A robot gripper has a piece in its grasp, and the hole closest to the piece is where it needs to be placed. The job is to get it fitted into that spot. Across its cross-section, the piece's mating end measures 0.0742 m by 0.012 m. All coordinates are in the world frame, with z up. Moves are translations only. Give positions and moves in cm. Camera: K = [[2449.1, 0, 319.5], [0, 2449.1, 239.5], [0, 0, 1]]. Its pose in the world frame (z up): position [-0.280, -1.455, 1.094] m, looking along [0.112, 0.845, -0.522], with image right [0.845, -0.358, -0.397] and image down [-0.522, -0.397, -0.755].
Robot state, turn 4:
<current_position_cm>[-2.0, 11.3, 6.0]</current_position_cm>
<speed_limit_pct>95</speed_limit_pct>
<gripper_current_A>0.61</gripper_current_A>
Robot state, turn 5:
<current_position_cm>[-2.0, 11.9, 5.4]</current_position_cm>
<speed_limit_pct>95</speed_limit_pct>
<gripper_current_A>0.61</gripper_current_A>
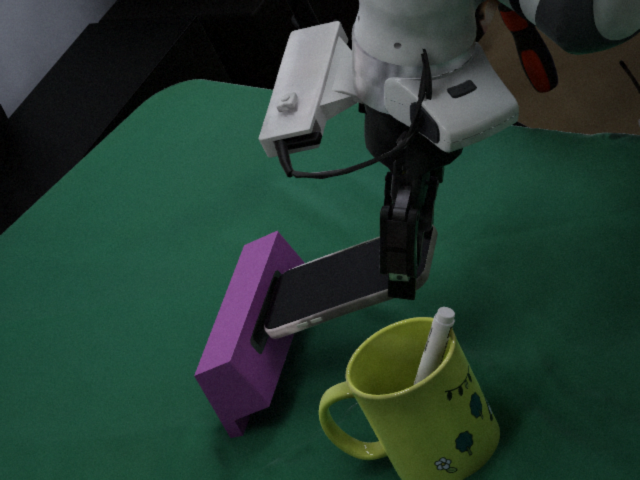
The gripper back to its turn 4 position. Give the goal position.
[-2.0, 11.3, 6.0]

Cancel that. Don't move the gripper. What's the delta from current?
[0.0, 0.0, 0.0]
